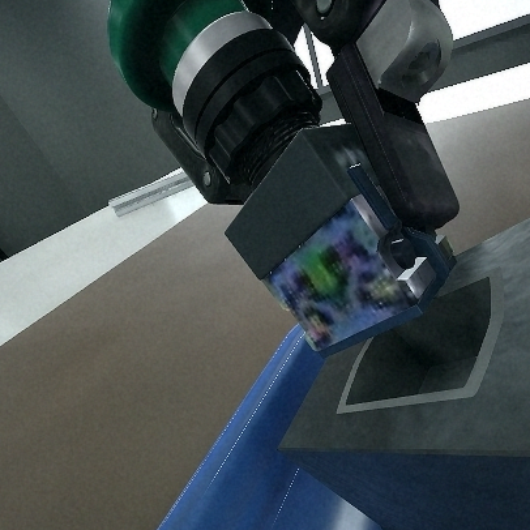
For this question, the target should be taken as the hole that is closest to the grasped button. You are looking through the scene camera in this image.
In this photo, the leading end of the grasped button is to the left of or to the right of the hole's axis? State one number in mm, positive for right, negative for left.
1.5

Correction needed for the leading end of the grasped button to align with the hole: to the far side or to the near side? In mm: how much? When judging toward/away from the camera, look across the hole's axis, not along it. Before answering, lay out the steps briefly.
Leading end at (389, 311), hole at (413, 344)
Gap along the axis ≈ 10.5 mm
Pushed straight in, it lands at (416, 338)
Its miss has a component of 2.5 px to the far side
Scale that way ≈ 1.96 px/mm
Offset = 2.5 / 1.96 = 1.3 mm
Final answer: near side, 1.3 mm

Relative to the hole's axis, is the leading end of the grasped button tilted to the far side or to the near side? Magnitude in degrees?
near side, 11 degrees

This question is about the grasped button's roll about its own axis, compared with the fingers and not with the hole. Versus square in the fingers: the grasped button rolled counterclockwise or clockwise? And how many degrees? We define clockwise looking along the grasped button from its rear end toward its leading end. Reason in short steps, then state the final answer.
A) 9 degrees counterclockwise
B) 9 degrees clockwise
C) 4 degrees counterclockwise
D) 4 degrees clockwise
Across its leading end, its midline runs from (342, 334) to (453, 279)
Square in the fingers, that would run from (345, 332) to (451, 282)
So it's rolled about 4° counterclockwise
Final answer: C

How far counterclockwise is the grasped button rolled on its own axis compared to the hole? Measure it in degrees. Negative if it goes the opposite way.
6

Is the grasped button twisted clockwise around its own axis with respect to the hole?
no

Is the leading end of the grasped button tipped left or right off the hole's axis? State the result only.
left

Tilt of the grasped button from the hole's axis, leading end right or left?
left

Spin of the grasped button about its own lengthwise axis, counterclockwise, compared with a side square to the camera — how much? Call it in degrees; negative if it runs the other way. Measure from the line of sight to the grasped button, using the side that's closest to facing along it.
-34
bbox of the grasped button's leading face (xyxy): [327, 265, 457, 357]
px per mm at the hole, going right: 4.0
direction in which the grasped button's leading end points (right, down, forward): [0.59, 0.80, 0.14]
